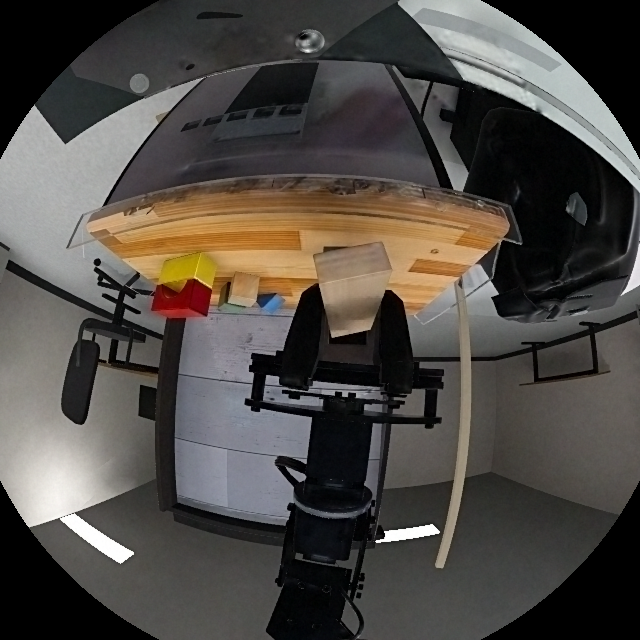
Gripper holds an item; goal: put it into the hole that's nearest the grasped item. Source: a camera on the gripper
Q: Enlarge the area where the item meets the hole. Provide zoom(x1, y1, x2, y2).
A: zoom(310, 240, 430, 360)
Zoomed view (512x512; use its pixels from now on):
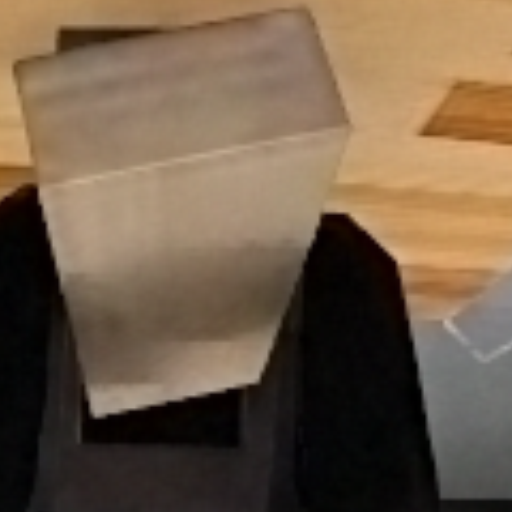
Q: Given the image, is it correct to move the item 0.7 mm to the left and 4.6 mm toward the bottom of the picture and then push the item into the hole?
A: No. Turn the item 14° clockwise, as seen from its back end. Then make that move, and slide it straight in.
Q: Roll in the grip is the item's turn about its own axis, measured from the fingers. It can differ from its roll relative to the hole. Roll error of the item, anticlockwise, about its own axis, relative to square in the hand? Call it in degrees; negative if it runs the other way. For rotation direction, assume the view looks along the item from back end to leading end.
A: 17
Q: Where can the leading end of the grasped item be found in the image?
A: x=167, y=360
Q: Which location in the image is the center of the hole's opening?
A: x=162, y=400
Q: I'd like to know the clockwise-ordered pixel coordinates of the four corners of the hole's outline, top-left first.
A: x=79, y=354, x=248, y=358, x=248, y=447, x=75, y=442
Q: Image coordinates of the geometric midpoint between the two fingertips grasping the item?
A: x=184, y=232
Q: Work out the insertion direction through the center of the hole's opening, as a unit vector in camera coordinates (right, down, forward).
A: [0.09, 0.27, 0.96]
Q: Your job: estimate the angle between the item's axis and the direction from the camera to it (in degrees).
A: 14
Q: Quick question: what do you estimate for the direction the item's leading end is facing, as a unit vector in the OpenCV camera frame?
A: [0.09, 0.27, 0.96]
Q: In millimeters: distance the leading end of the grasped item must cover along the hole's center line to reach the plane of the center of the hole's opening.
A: Hard to tell when looking along the axis: roughly 4 to 24 mm. A look from the side would settle it.
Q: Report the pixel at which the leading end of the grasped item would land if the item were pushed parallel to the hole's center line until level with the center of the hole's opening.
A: x=166, y=375
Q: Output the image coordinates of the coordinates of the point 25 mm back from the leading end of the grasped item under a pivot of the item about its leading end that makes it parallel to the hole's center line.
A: x=171, y=317
